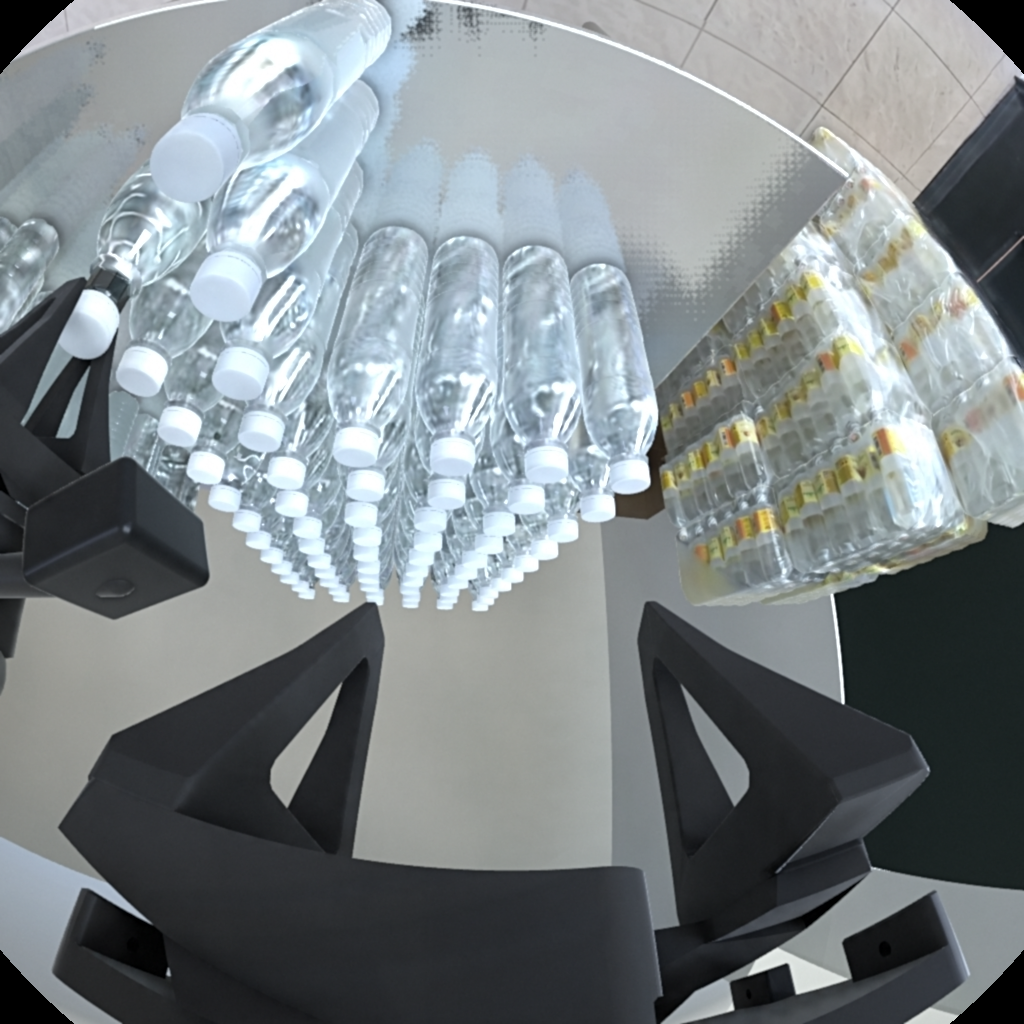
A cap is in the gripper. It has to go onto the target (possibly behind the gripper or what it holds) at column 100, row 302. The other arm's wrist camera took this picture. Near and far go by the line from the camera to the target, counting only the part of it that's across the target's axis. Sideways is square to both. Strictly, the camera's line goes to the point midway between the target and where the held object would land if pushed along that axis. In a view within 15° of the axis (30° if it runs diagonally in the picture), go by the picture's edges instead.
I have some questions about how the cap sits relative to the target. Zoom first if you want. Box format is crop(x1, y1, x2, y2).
crop(40, 250, 150, 360)
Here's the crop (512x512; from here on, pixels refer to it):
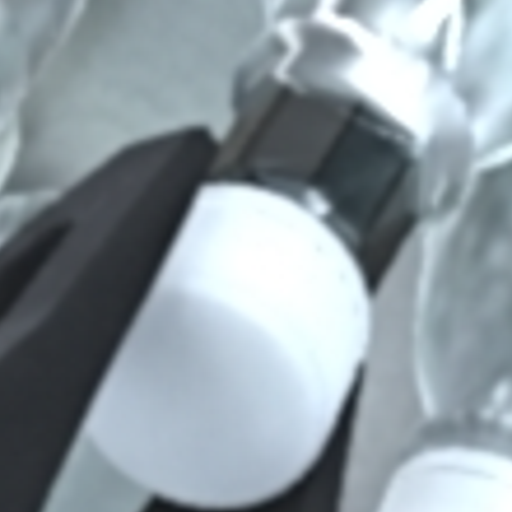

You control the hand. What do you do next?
Swing the cap's tail end 2° left and 12° away from the camera, pivoting on its leading end. Shift the cap 1.6 mm toward the camera. Then guide it straight on.
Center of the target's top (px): [281, 243]
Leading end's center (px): [243, 300]
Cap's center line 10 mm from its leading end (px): [207, 371]
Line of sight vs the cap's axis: 45°
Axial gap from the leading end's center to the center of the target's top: 6.6 mm
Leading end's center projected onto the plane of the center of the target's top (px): [273, 249]
